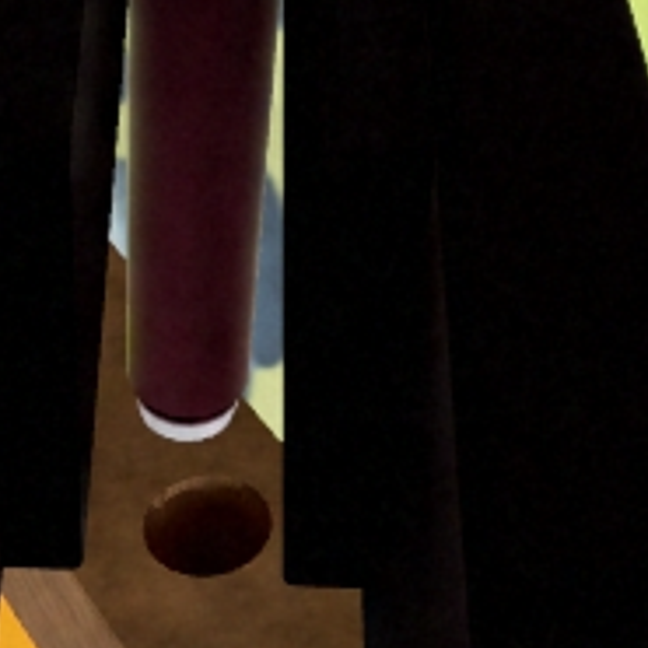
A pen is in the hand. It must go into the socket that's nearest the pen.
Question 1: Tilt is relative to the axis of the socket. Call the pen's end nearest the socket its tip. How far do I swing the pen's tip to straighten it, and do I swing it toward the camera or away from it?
6°, toward the camera

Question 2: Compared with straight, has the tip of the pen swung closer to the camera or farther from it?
farther

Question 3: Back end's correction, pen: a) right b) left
b

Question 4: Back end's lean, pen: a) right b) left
a
